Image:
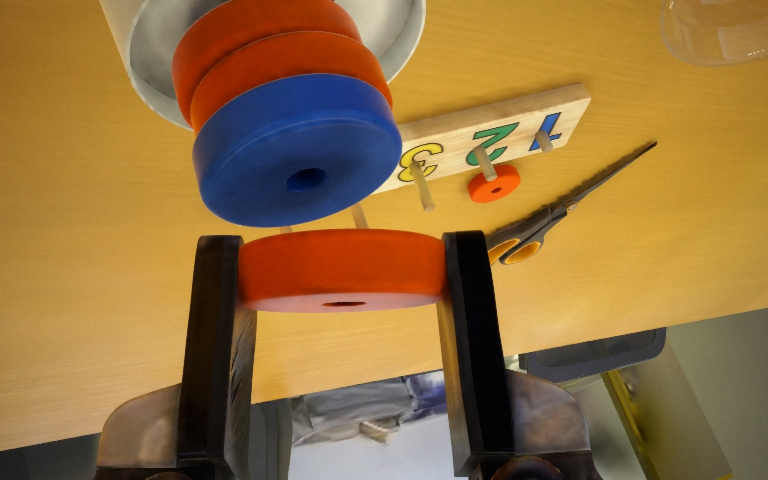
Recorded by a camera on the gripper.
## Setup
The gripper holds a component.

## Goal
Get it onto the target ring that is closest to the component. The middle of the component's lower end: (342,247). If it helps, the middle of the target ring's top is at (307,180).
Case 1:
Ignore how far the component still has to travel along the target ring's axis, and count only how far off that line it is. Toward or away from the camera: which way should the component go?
Toward the camera
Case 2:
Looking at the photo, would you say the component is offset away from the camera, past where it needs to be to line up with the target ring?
Yes
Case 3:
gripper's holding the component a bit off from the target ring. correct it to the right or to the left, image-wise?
to the left
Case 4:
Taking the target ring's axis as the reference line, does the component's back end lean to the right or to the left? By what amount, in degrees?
16° left
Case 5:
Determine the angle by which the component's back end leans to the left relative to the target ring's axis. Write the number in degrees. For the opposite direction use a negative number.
16
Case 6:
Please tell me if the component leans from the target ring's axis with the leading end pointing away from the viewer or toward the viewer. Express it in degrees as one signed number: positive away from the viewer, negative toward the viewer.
-12
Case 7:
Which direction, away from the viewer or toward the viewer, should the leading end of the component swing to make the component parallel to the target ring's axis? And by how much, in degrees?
12° away
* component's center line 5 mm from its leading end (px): (343,276)
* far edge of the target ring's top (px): (321,221)
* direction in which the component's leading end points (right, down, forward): [-0.04, -0.98, 0.18]
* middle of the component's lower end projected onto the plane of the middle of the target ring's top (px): (320,181)
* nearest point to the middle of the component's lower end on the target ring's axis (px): (328,247)
